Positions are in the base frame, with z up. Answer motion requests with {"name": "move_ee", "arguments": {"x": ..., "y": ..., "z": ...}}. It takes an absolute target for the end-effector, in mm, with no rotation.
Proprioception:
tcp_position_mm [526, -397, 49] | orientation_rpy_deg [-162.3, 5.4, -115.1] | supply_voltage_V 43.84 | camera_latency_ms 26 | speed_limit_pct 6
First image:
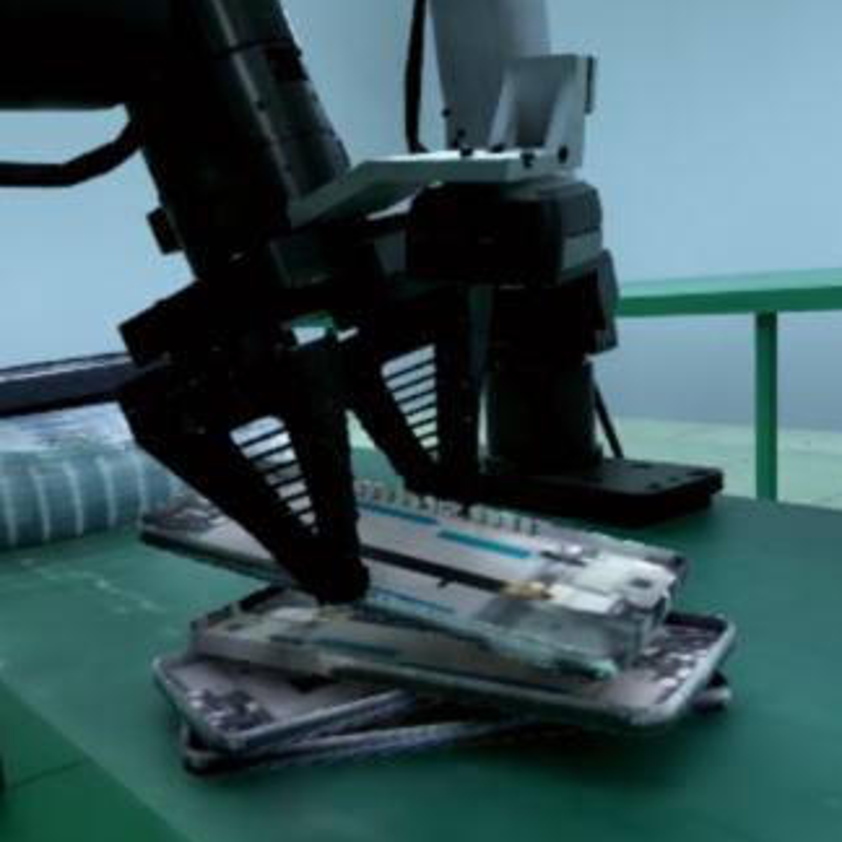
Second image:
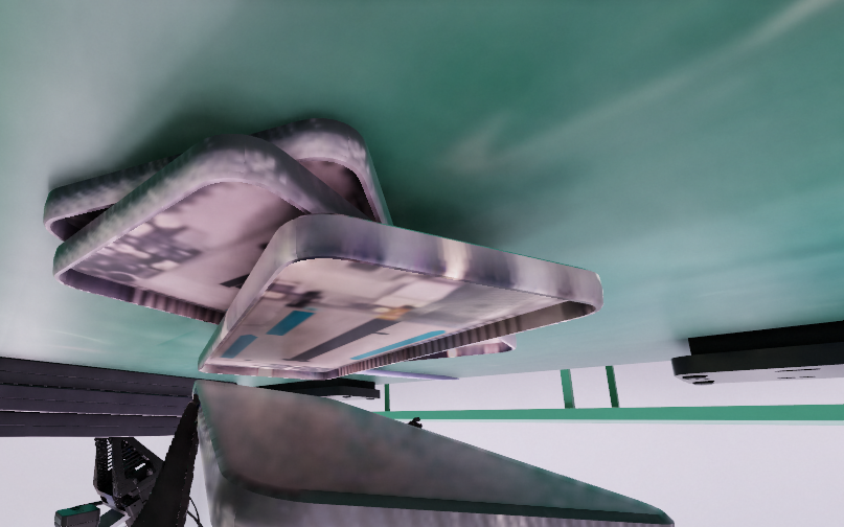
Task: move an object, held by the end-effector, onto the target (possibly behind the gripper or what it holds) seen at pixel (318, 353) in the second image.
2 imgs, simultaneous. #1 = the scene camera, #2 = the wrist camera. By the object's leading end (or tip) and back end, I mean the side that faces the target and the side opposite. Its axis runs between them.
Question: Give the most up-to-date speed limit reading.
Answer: 6%
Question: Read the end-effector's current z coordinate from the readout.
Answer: 49 mm
